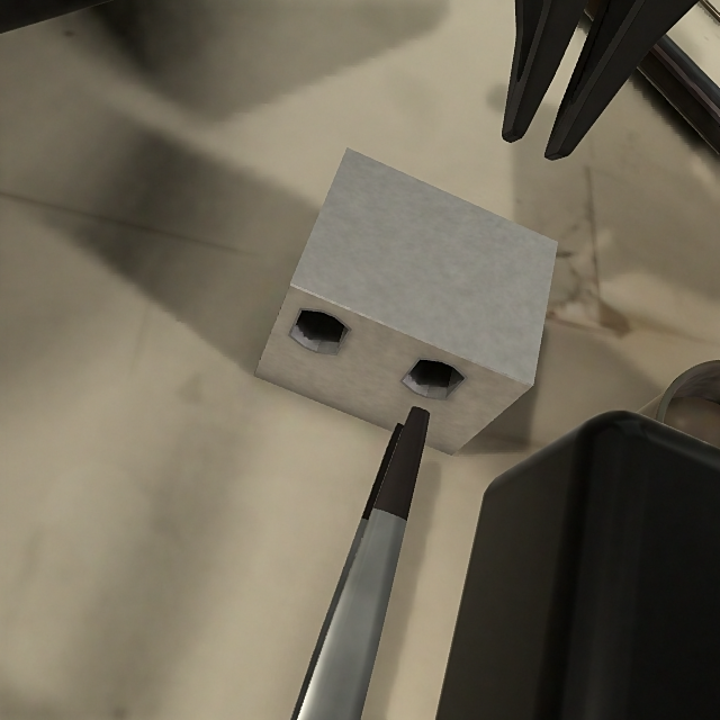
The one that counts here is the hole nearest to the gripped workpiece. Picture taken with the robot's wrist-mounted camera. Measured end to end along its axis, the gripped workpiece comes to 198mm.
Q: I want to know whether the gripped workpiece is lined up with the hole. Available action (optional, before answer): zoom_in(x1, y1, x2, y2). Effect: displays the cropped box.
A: zoom_in(310, 310, 590, 590)
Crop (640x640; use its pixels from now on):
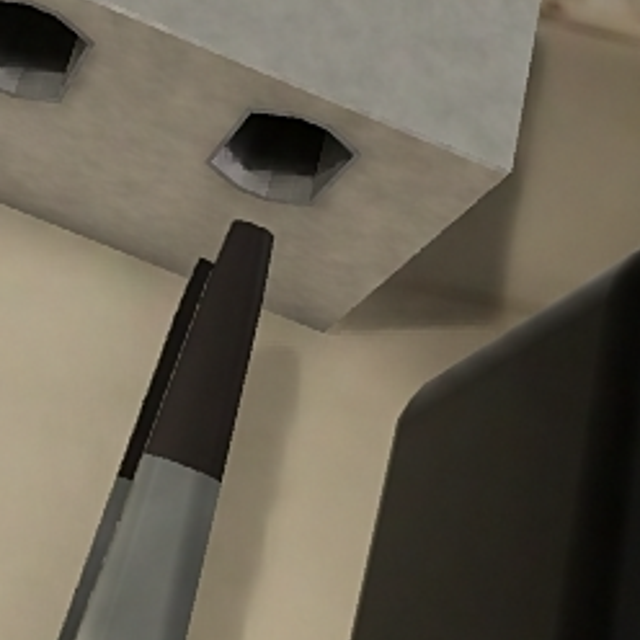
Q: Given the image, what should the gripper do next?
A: Tilt the gripped workpiece's tail end 3° toward the viewer, pivoting on its leading end. Shift the gripped workpiece 3 mm to the right. Then guide it straight in.
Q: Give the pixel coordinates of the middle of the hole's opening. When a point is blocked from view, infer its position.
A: (281, 158)
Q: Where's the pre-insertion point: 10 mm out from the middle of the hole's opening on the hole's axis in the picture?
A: (263, 226)
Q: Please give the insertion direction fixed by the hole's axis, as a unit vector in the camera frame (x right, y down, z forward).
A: [0.27, -0.81, 0.53]
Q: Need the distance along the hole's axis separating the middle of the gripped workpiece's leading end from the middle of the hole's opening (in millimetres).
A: 14 mm
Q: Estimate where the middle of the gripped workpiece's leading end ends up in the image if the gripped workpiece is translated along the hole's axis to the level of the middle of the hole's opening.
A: (260, 153)
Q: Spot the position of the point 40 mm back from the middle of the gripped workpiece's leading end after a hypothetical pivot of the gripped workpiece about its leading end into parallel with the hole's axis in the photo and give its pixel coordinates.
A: (150, 561)
